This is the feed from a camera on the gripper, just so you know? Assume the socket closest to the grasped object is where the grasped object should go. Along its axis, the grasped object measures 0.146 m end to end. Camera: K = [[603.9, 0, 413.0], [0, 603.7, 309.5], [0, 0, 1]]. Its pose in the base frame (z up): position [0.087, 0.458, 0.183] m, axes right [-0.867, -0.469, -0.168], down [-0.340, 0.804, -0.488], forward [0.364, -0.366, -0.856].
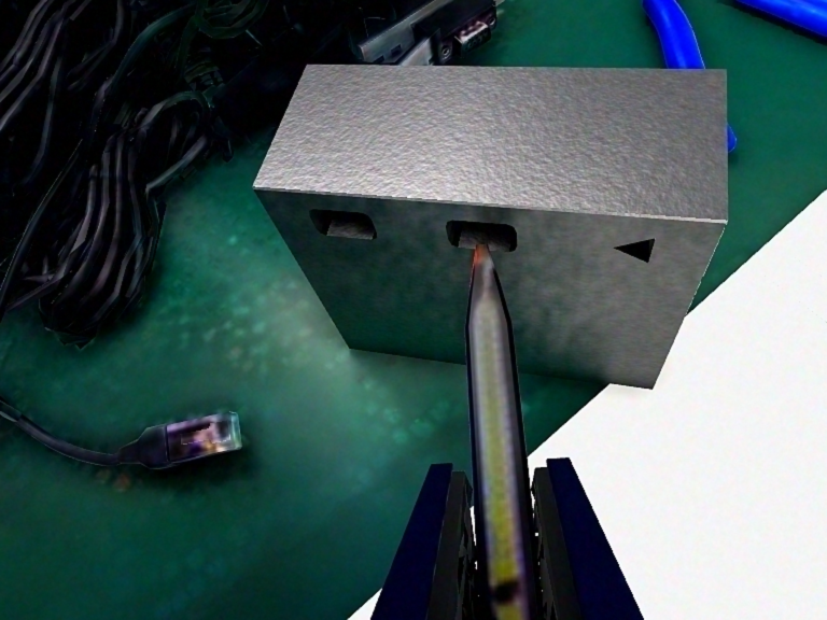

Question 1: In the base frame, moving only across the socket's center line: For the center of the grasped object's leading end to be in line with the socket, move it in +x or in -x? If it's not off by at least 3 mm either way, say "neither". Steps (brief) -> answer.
Move right ≈ -0.5 mm, along [-0.95, -0.26, -0.19]
Move away from the camera ≈ 0.0 mm, along [0.19, 0.05, -0.98]
x: -0.5 × -0.95 + 0.0 × 0.19 = 0.5 mm
Final answer: neither
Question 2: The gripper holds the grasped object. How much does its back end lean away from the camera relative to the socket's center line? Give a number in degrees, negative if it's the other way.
-1
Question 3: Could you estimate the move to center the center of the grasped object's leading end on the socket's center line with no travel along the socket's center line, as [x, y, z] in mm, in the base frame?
[0.5, 0.1, 0.1]
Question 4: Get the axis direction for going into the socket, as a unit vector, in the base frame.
[0.26, -0.96, 0.00]
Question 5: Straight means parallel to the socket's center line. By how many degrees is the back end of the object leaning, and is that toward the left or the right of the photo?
14°, toward the right.
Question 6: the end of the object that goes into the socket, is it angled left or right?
left
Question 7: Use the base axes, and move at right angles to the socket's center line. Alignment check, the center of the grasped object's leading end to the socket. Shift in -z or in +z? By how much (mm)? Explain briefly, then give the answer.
Move right ≈ -0.5 mm, along [-0.95, -0.26, -0.19]
Move away from the camera ≈ 0.0 mm, along [0.19, 0.05, -0.98]
z: -0.5 × -0.19 + 0.0 × -0.98 = 0.1 mm
Final answer: 0.1 mm +z
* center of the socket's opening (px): [481, 236]
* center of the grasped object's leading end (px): [481, 245]
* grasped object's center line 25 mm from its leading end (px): [490, 349]
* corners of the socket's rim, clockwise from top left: [444, 219], [516, 225], [517, 252], [449, 246]
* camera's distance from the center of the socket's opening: 13.5 cm
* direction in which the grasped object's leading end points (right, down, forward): [-0.01, -0.88, 0.47]
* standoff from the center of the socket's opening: 2.3 mm
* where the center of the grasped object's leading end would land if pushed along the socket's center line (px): [483, 237]
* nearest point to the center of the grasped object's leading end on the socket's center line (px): [479, 244]
